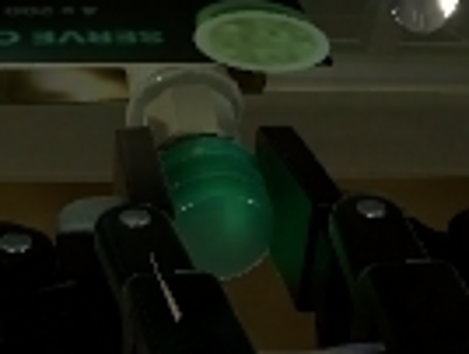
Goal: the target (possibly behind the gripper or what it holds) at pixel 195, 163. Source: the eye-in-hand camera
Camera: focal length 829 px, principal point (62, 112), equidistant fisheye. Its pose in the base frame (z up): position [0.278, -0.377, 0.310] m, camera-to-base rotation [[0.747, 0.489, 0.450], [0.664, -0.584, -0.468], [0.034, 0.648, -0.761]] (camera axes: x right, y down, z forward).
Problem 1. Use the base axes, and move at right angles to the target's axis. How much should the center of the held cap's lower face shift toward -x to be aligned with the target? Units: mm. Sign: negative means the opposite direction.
3.8
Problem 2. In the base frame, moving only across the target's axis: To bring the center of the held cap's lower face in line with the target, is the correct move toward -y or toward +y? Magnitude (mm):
+y, 2.2 mm
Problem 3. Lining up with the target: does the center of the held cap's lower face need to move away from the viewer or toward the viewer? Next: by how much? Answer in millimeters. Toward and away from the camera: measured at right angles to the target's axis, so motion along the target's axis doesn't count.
Toward, 4.4 mm
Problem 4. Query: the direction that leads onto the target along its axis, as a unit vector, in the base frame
[0.00, 0.00, -1.00]
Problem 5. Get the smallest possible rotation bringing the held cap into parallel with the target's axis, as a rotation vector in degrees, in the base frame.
[2, 2, 0]
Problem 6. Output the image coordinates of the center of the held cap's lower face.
(201, 183)
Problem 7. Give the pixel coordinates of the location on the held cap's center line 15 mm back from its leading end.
(212, 235)
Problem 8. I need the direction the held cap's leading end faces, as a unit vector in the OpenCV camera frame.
[-0.03, -0.60, 0.80]
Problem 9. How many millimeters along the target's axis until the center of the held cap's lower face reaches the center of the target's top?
1.8 mm
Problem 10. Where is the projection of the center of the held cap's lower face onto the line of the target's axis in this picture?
(196, 169)
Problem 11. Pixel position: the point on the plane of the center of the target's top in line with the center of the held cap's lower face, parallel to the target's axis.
(199, 177)
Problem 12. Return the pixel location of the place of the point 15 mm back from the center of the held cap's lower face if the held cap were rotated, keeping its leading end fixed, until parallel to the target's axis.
(212, 238)
